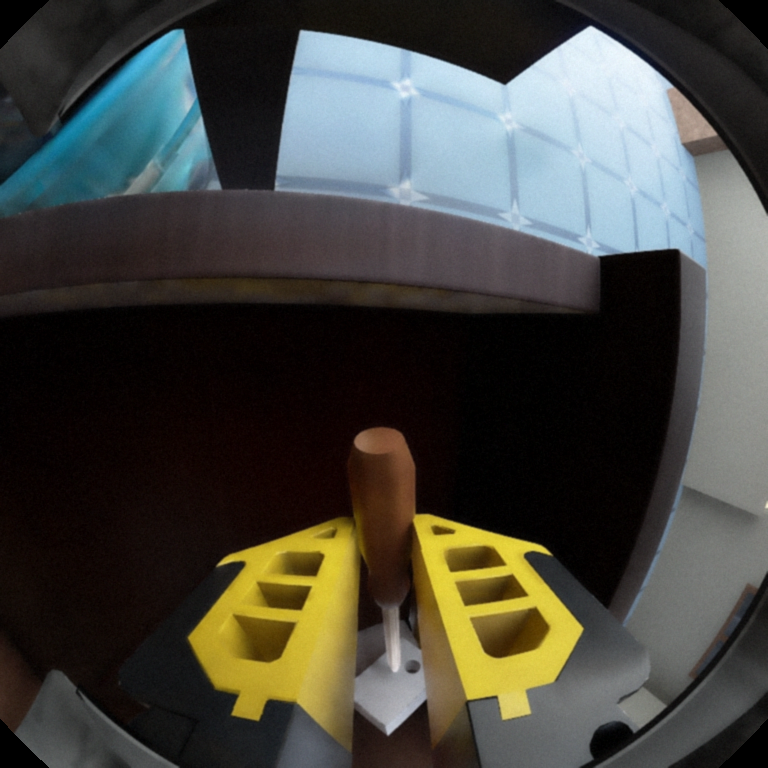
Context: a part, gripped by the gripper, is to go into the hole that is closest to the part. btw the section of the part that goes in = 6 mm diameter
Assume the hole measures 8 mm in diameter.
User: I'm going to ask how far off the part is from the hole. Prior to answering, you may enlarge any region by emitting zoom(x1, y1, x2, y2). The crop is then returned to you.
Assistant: zoom(350, 630, 450, 730)
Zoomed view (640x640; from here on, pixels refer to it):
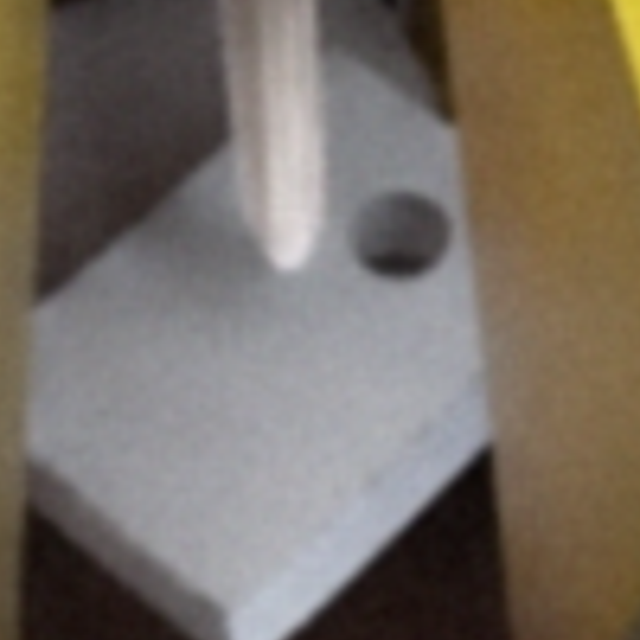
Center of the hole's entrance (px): [399, 234]
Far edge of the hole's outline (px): [397, 190]
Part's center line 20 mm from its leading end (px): [281, 158]
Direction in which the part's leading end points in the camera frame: [0.05, 0.92, 0.39]
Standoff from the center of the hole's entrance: 4.6 mm
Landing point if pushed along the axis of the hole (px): [289, 270]

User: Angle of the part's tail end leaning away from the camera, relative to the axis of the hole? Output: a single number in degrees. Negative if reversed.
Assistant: +1

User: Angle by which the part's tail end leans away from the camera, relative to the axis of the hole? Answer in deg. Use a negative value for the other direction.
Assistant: +1

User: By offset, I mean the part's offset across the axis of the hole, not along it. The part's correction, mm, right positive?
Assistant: 8.4 mm

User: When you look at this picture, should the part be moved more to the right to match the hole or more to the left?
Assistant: right

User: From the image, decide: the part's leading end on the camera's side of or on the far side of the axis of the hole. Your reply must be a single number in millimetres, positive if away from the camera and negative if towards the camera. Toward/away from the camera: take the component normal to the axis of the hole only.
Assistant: -3.0

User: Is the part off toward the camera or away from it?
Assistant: toward
